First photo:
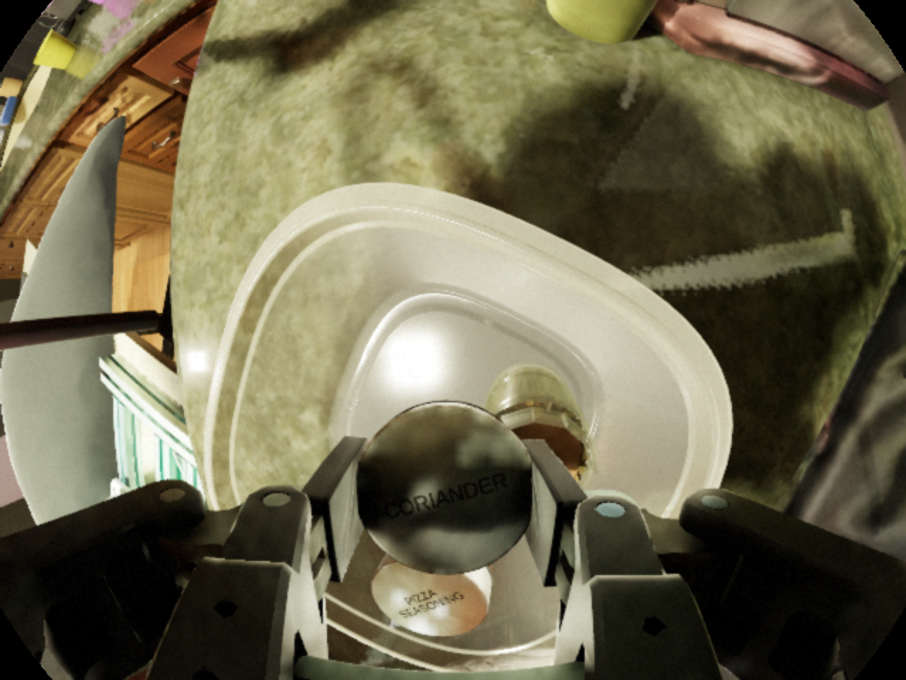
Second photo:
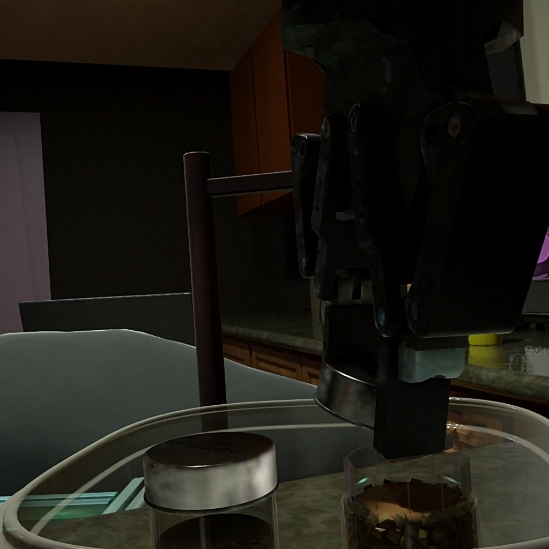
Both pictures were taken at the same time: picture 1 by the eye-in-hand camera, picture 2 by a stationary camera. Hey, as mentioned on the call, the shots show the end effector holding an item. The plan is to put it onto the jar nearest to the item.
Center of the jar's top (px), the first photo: (534, 479)
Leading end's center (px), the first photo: (446, 481)
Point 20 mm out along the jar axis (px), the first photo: (536, 517)
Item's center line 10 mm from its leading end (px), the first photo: (445, 491)
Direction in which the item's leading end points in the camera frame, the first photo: [-0.02, 0.13, 0.99]
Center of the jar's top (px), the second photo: (404, 457)
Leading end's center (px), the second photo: (376, 413)
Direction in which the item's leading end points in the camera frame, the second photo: [-0.21, 0.97, 0.10]
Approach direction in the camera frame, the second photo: [0.07, 1.00, -0.01]
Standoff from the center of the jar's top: 9 mm
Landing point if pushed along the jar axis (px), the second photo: (377, 438)
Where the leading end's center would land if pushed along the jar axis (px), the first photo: (451, 467)
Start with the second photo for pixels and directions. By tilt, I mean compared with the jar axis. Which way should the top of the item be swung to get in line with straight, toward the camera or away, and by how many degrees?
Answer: Away from the camera, 4.1°
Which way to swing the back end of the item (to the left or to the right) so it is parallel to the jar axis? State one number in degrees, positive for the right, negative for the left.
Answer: -16.9
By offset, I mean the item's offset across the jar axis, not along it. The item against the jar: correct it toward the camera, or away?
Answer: toward the camera
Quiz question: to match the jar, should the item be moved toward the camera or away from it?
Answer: Toward it
